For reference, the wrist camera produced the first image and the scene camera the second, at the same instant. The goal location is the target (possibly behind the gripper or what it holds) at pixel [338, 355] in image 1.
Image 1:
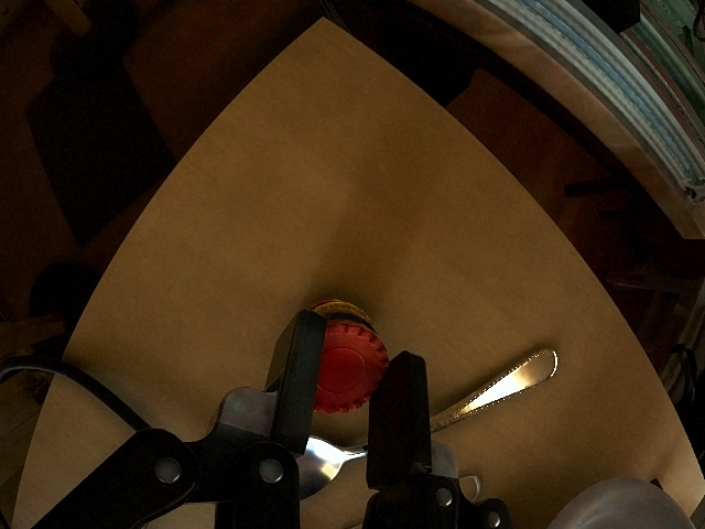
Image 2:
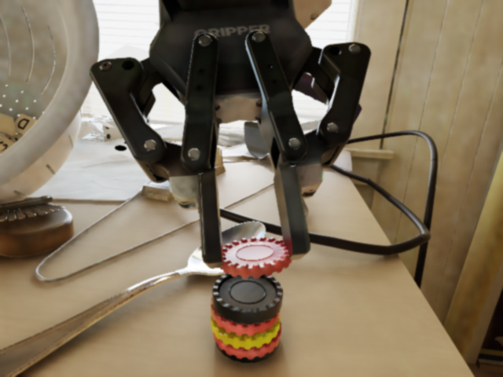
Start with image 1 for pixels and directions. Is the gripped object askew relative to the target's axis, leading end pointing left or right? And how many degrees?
0 degrees
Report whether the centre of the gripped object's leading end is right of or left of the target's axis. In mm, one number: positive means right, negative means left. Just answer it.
-1.7
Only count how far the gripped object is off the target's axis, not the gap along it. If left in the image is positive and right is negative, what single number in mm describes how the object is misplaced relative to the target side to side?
+1.7 mm
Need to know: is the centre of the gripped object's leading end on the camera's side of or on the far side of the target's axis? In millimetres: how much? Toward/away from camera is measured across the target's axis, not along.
camera's side, 2.1 mm
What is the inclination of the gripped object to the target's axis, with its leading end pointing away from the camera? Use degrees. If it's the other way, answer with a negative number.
-10
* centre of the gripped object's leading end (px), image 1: (337, 365)
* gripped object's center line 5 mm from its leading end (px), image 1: (339, 372)
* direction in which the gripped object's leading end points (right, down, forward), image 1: [-0.21, -0.21, 0.96]
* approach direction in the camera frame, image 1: [-0.16, -0.05, 0.99]
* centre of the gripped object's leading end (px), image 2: (255, 260)
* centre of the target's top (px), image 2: (247, 288)
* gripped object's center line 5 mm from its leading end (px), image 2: (254, 250)
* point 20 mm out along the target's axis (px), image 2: (249, 248)
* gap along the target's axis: 14.3 mm
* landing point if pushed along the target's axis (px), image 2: (253, 288)
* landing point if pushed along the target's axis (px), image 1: (332, 351)
